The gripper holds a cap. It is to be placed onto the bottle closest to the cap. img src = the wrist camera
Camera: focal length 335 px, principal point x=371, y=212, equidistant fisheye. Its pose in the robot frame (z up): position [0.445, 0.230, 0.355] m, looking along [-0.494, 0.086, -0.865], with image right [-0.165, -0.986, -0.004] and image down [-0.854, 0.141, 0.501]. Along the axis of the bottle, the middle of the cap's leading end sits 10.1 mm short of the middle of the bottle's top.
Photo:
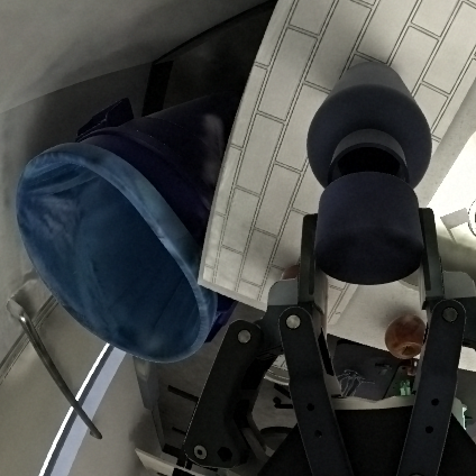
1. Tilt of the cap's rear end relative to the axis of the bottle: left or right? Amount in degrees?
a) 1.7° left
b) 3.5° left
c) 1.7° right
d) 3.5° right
c

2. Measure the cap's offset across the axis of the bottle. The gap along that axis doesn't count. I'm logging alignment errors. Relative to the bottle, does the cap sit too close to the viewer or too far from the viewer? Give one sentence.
It sits too far from the viewer.

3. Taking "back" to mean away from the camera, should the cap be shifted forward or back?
forward

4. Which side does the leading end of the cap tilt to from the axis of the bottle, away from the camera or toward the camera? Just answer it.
toward

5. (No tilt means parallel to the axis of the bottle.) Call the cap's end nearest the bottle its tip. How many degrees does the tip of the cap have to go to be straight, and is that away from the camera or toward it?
20.3°, away from the camera

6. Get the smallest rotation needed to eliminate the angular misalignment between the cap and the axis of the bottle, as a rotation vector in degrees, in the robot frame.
[2, 20, 0]

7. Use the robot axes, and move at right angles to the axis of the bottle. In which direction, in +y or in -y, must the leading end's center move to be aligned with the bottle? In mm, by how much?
-y, 1 mm

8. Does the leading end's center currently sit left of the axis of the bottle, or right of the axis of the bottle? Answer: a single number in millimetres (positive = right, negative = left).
0

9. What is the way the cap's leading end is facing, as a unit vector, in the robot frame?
[0.35, -0.04, -0.94]

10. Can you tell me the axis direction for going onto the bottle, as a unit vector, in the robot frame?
[0.00, 0.00, -1.00]
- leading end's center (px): x=368, y=206
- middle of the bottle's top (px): x=368, y=181
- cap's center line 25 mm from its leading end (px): x=369, y=255
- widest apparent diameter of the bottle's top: 82 px
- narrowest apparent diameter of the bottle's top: 74 px
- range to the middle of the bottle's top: 14.9 cm
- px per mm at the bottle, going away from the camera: 2.0
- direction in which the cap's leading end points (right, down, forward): [-0.02, -0.77, 0.64]
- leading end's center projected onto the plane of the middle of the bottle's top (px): x=368, y=195
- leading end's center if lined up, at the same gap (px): x=368, y=191
